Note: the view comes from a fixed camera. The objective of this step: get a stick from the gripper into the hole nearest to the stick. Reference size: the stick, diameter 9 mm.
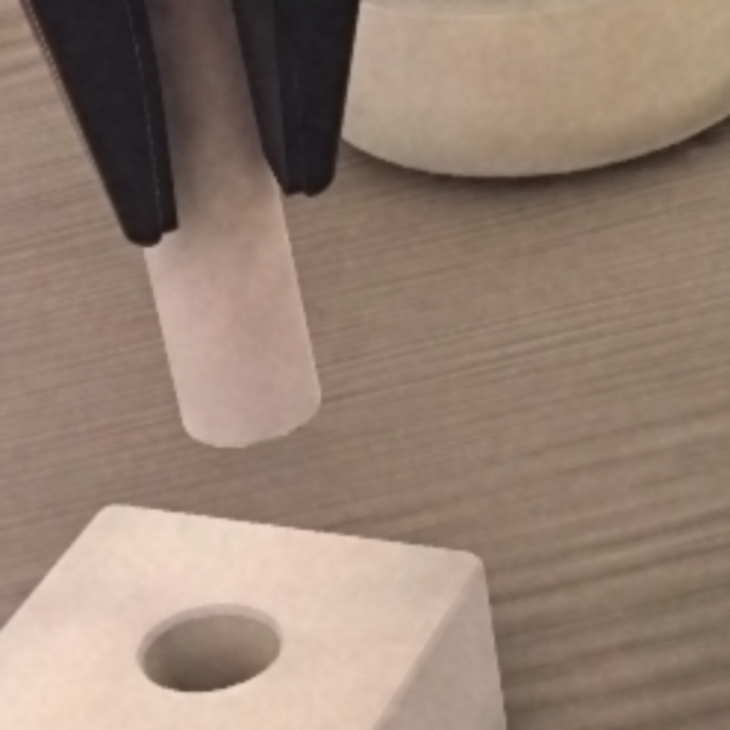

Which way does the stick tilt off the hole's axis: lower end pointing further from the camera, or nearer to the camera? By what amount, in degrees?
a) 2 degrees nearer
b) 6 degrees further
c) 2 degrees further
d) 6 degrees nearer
d
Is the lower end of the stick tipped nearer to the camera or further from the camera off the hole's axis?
nearer
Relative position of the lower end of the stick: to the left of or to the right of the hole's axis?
right
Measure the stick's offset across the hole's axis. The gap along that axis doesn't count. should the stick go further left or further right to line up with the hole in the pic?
further left
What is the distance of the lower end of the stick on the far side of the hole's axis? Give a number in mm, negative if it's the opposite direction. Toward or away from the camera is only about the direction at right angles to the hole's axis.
+1
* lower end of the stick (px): (253, 415)
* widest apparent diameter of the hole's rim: 142 px
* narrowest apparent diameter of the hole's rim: 81 px
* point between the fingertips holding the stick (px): (196, 161)
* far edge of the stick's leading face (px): (247, 385)
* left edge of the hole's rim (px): (138, 656)
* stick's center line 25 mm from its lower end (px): (175, 59)
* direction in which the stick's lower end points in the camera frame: [0.24, 0.85, 0.46]
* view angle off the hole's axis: 55 degrees
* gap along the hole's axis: 17 mm
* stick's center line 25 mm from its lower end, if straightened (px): (193, 74)
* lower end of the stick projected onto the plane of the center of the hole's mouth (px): (289, 623)
